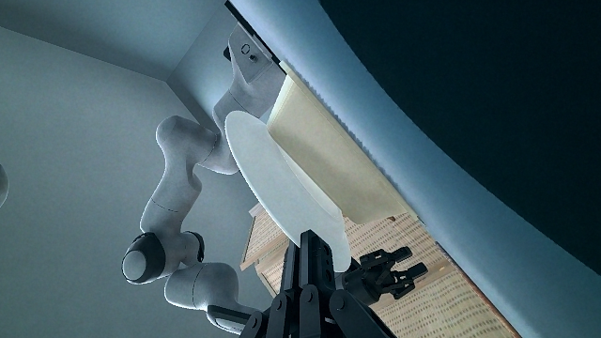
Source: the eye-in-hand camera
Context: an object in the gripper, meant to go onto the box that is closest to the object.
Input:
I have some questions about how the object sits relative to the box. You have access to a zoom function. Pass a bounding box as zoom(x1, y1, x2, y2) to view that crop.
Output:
zoom(230, 40, 440, 250)
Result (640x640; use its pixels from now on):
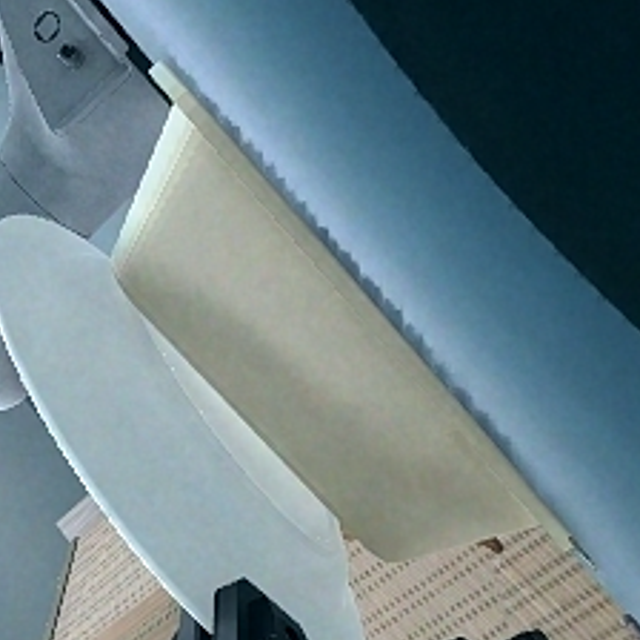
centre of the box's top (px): [255, 396]
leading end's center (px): [242, 404]
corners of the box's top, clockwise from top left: [101, 275], [150, 254], [354, 473], [387, 575]
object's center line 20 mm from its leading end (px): [201, 434]
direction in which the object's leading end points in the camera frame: [0.78, -0.59, -0.21]
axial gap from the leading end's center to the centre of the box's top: 6.1 mm
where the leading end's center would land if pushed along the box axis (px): [254, 394]
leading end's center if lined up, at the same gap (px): [243, 406]
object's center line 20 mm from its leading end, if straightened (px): [204, 436]
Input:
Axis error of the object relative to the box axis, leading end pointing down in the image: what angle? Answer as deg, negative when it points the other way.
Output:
+4
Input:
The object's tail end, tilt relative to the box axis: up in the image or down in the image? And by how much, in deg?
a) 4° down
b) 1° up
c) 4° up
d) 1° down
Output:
c
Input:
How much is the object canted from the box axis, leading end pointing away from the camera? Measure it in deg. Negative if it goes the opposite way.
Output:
+4
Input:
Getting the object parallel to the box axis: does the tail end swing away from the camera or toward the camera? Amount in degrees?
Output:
away, 4°
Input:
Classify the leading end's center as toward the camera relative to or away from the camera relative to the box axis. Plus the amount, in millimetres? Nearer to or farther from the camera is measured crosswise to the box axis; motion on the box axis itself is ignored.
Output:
Hard to tell from this view: probably between 11.0 mm toward and 10.0 mm away. A closer look or another angle would help.
